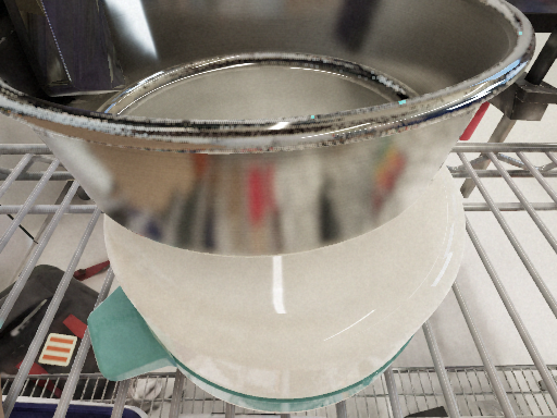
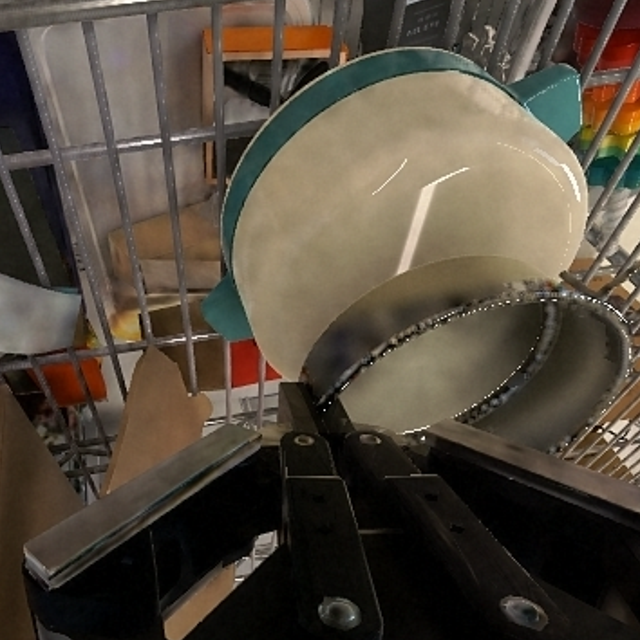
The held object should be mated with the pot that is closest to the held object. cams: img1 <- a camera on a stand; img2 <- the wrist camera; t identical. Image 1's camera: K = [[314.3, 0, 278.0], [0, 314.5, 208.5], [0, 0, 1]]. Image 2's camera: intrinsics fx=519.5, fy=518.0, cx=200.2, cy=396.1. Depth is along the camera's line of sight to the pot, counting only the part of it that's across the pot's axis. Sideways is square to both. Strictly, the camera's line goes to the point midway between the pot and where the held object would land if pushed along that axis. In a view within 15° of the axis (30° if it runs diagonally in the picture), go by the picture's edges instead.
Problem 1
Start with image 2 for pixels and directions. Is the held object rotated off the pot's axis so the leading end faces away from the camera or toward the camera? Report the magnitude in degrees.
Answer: away, 5.1 degrees
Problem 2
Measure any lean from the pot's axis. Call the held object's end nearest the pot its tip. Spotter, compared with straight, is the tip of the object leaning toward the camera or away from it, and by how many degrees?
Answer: Away from the camera, 5.1°
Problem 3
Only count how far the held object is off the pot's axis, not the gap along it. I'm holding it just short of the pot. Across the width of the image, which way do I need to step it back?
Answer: To the right.
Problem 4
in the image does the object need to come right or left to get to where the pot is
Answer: right
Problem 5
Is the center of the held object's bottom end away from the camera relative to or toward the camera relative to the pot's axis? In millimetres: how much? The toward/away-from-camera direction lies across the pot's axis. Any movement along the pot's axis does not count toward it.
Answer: away, 1.3 mm
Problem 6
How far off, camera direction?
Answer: 1.3 mm too far from the camera.
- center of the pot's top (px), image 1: [286, 168]
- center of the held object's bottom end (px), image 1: [262, 129]
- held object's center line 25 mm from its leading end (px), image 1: [256, 25]
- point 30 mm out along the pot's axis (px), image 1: [289, 81]
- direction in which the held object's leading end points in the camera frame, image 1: [0.02, 0.71, 0.71]
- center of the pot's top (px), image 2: [420, 306]
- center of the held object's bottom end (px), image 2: [420, 362]
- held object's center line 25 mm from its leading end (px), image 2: [453, 416]
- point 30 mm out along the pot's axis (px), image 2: [459, 368]
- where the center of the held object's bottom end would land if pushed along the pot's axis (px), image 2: [397, 322]
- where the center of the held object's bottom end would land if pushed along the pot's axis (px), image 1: [264, 181]
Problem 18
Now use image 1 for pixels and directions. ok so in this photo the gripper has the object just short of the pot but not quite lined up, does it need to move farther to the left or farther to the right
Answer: farther to the right
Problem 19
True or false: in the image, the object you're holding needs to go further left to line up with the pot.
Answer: False
